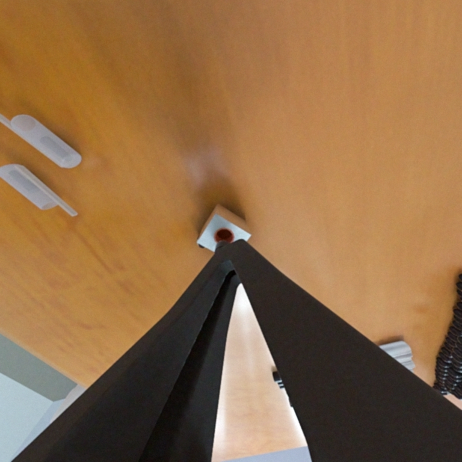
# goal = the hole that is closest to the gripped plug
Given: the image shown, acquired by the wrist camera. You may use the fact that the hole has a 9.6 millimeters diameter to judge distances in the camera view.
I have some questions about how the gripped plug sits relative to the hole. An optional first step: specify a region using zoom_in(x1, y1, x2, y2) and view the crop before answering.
zoom_in(170, 200, 270, 300)
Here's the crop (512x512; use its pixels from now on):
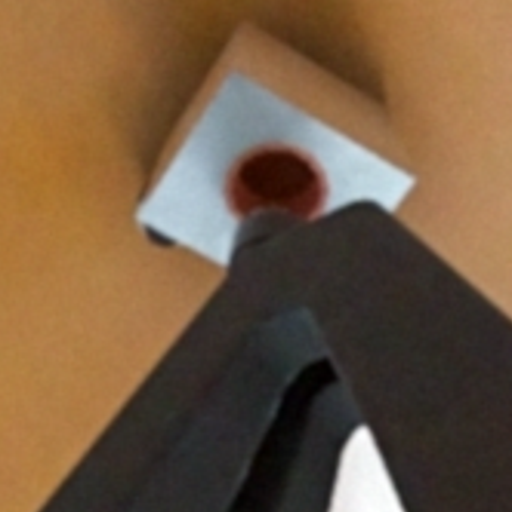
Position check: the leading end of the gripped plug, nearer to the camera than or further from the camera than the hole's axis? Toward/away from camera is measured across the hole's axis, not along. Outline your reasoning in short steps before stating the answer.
Leading end at [274, 238], hole at [276, 191]
Gap along the axis ≈ 3.3 mm
Pushed straight in, it lands at [274, 224]
Its miss has a component of 33.1 px further from the camera
Scale that way ≈ 8.24 px/mm
Offset = 33.1 / 8.24 = 4.0 mm
So: further
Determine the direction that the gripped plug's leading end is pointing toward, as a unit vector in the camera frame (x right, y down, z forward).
[0.00, -0.51, 0.86]
